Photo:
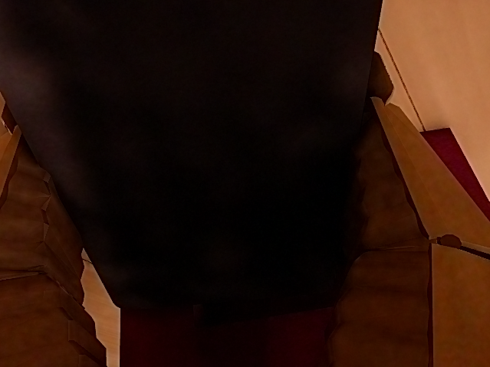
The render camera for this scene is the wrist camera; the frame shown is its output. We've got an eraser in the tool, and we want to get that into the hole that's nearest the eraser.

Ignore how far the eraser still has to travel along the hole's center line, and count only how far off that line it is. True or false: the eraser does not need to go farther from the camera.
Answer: False
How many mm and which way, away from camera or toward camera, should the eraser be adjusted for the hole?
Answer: 5.6 mm away from the camera.
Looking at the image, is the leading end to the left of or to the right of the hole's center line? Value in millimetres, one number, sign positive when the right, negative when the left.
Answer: -20.0
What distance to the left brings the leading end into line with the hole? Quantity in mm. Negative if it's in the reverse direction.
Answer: -20.0
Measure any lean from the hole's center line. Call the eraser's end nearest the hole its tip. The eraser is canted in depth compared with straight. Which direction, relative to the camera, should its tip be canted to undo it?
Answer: Away from the camera
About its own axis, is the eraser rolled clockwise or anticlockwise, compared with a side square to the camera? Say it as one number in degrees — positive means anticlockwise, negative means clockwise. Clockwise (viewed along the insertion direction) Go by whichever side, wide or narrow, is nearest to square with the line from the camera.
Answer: -6
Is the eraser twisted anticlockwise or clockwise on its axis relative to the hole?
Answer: clockwise
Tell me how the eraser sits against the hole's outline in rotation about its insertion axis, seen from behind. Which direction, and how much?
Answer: Clockwise, 4 degrees
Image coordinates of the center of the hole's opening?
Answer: (291,264)
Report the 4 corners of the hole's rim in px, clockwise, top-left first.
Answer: (187,237), (375,208), (407,294), (194,328)
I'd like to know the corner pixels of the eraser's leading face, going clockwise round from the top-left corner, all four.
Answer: (132,236), (314,219), (330,294), (121,313)
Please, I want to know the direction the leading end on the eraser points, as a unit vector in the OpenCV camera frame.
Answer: [0.07, 0.71, 0.70]
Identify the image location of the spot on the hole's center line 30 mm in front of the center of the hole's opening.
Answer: (293,214)
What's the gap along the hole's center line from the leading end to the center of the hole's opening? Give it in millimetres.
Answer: 15.5 mm
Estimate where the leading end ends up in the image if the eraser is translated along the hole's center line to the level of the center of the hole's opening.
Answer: (229,285)
